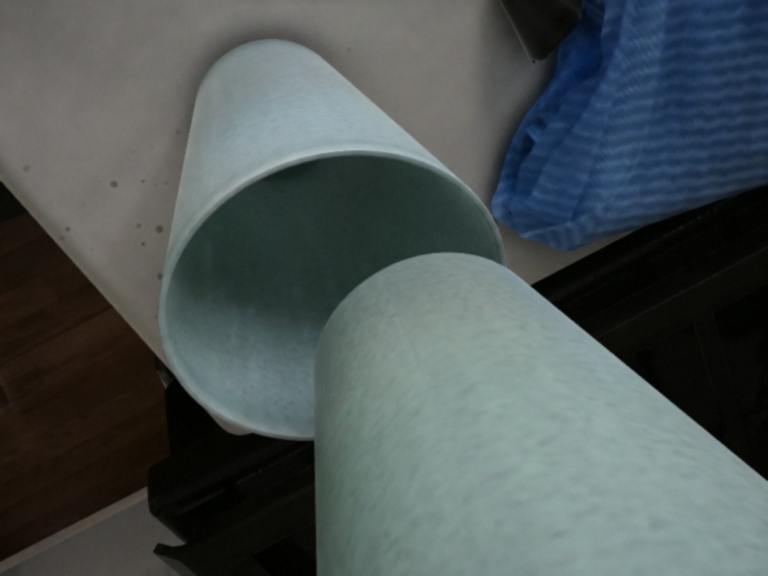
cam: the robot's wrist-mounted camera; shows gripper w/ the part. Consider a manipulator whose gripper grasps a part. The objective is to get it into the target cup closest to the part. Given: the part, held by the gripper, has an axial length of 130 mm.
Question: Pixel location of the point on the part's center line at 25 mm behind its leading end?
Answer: (461,420)
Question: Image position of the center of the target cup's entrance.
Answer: (340,311)
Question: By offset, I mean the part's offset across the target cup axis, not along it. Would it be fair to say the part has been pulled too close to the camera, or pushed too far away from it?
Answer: pushed
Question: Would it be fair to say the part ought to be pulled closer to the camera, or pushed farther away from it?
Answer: pulled
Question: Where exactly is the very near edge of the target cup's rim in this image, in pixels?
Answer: (278,171)
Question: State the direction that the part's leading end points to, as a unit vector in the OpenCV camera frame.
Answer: [-0.21, -0.47, 0.86]
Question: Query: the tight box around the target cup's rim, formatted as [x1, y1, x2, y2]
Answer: [165, 156, 500, 436]
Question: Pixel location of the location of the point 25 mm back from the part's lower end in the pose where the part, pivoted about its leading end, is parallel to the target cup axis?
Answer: (464,429)
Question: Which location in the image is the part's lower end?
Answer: (430,355)
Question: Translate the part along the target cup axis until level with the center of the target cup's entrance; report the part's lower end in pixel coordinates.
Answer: (406,304)
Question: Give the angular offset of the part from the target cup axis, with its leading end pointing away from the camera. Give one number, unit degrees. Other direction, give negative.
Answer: 6
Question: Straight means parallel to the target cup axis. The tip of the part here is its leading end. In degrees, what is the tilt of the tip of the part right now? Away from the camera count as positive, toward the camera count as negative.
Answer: +6°
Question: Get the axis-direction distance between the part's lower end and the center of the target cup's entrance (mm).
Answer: 21.1
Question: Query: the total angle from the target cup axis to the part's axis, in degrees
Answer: 6
